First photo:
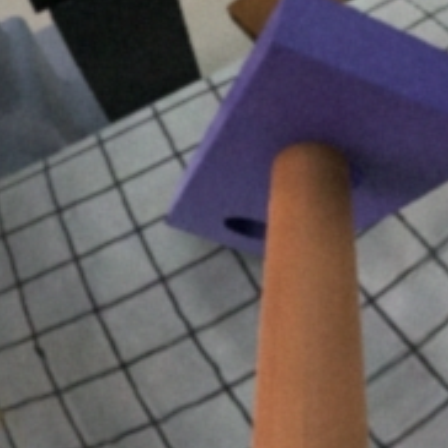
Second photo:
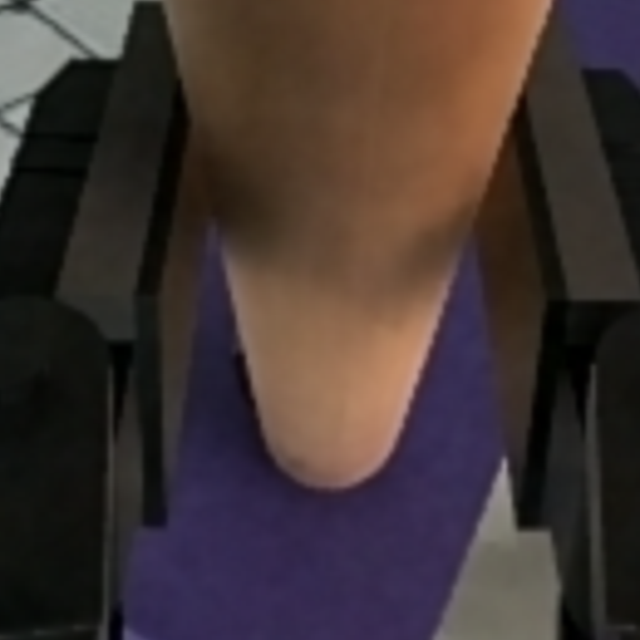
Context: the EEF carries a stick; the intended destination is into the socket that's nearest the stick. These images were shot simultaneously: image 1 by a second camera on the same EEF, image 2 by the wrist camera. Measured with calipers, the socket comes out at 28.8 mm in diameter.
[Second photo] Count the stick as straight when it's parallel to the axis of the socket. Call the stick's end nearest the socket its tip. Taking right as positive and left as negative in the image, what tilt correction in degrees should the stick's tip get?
-3.5°
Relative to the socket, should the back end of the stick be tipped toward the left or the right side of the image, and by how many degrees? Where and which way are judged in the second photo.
Toward the right side, 3.5 degrees
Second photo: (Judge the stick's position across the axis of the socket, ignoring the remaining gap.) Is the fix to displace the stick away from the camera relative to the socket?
Yes
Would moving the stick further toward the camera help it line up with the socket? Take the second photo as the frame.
No
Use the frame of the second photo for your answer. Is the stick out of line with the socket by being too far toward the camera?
Yes
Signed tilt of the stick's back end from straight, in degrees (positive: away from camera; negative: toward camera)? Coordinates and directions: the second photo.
-15.0°
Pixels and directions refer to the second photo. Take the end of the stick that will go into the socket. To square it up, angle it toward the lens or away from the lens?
Toward the lens
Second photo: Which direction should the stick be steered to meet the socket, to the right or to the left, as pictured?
It should be steered to the left.
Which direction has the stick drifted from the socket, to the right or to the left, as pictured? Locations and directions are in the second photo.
It has drifted to the right.
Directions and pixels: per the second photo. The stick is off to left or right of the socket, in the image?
Right
